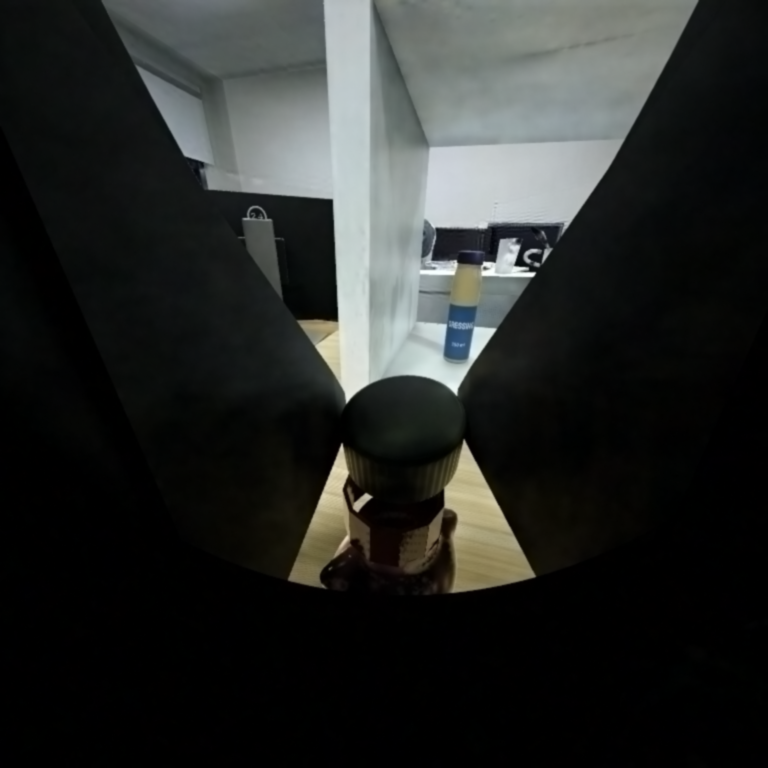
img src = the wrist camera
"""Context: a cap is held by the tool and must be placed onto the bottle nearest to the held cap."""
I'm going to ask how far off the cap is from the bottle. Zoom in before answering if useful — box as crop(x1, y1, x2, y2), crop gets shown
crop(260, 300, 530, 570)
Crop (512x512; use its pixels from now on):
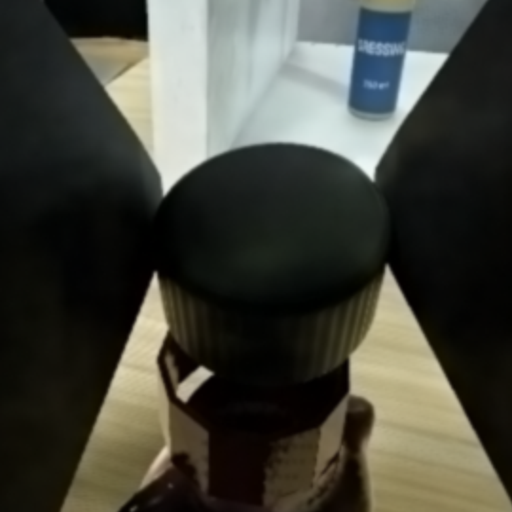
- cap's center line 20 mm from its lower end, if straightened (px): x=275, y=188
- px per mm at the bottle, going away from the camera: 4.4
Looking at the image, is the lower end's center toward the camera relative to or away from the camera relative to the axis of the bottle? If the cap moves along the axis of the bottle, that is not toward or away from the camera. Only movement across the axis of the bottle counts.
away
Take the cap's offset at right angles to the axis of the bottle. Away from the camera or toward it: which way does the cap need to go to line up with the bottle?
toward
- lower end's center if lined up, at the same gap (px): x=256, y=313
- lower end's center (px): x=269, y=284
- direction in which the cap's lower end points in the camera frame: [0.05, 0.74, 0.67]
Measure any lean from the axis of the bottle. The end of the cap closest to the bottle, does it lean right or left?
It leans right.
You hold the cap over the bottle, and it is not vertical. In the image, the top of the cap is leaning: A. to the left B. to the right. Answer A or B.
A
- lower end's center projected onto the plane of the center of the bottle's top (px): x=266, y=323
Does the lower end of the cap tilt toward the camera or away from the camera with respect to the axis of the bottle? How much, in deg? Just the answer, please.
away, 16°
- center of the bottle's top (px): x=253, y=354
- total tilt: 16°
